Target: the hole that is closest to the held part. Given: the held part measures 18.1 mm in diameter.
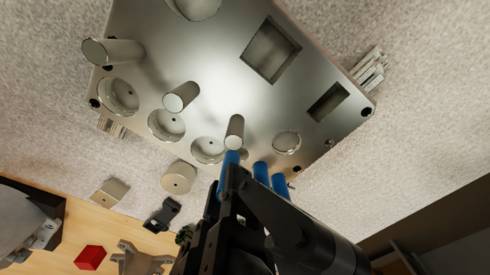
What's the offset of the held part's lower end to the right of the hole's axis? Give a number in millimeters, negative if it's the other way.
-9
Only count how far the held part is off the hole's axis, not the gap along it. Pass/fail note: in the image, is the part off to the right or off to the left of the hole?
Off to the left
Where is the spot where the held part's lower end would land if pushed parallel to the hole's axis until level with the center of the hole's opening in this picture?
(232, 154)
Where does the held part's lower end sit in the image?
(232, 156)
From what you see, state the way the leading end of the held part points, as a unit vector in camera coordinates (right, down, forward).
[0.00, -0.40, 0.92]
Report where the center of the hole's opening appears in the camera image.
(240, 154)
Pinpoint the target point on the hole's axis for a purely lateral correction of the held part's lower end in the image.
(240, 156)
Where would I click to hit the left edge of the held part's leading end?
(224, 155)
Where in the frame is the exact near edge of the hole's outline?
(241, 147)
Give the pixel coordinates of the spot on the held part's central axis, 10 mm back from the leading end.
(231, 160)
